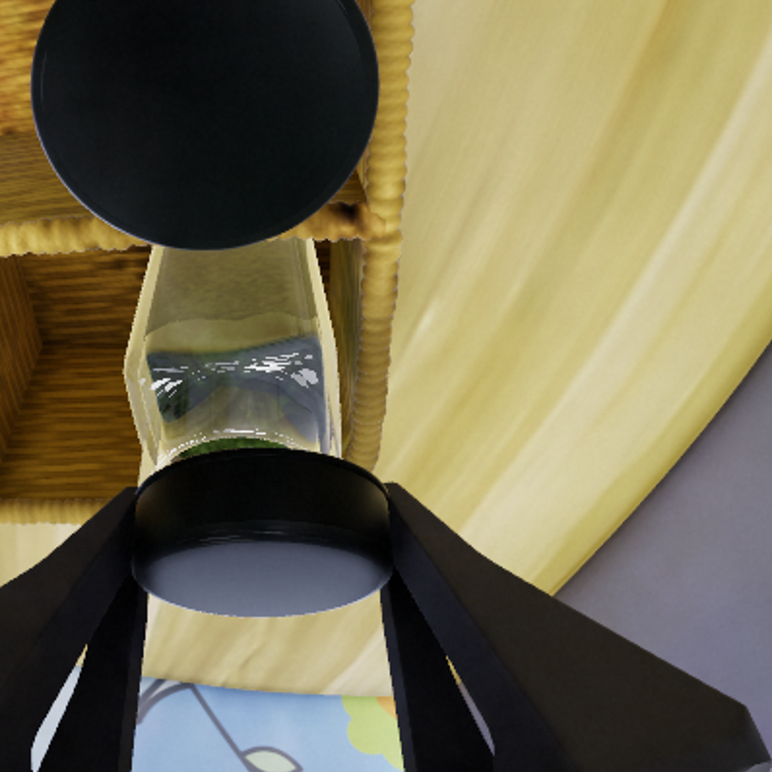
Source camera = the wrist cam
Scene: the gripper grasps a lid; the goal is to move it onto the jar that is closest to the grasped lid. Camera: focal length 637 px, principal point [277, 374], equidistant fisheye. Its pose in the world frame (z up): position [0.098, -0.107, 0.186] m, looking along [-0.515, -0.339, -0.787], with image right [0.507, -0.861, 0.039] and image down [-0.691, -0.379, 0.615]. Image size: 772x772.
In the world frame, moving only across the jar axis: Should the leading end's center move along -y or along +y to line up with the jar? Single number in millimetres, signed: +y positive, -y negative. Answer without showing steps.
1

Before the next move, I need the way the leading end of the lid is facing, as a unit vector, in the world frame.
[0.23, 0.11, -0.97]

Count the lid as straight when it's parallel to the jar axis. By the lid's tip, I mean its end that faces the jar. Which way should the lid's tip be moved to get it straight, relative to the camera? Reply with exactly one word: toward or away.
away

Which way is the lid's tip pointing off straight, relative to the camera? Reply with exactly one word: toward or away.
toward

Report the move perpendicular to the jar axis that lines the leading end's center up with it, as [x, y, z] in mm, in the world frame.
[-6.4, 1.1, 0.0]

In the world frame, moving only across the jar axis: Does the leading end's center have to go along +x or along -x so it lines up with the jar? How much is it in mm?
6 mm -x

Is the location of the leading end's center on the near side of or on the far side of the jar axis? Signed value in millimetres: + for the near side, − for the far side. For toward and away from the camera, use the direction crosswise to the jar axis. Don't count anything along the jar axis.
5

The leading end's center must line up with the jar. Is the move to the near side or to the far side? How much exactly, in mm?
5 mm to the far side

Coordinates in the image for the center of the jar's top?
[239, 503]

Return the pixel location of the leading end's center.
[262, 510]

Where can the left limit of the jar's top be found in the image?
[137, 503]

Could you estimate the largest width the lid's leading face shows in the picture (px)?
256

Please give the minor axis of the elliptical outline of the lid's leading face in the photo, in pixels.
111

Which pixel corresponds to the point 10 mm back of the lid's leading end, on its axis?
[262, 565]

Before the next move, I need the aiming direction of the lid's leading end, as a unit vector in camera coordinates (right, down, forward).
[-0.02, -0.79, 0.61]

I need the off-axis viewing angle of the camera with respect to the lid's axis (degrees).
64.9

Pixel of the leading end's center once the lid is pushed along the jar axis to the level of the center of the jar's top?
[261, 485]

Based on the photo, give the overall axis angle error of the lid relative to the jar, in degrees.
14.6
